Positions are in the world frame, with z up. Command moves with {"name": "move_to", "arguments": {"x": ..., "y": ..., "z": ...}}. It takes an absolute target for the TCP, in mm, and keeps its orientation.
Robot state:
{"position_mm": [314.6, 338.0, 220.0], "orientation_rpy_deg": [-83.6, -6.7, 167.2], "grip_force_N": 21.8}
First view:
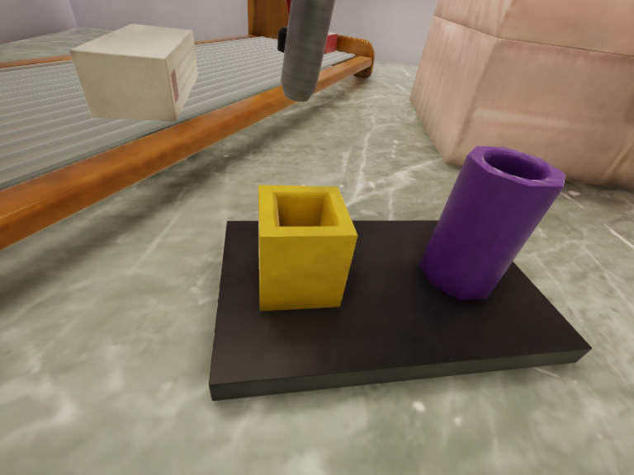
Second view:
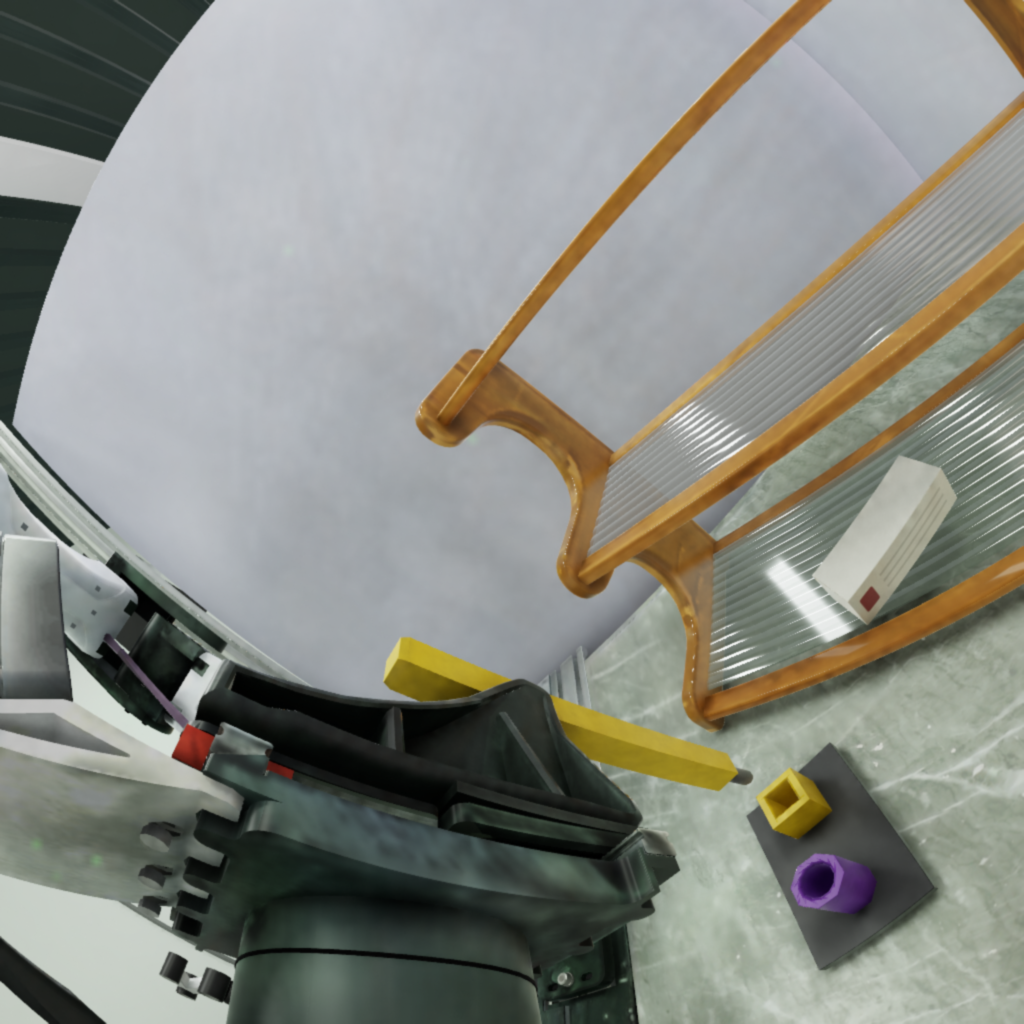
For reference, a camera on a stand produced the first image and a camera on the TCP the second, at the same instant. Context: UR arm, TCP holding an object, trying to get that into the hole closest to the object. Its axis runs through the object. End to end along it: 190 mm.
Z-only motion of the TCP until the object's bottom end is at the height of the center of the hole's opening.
{"name": "move_to", "arguments": {"x": 314.6, "y": 338.0, "z": 189.6}}

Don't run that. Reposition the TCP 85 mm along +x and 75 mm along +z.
{"name": "move_to", "arguments": {"x": 399.6, "y": 338.0, "z": 295.0}}
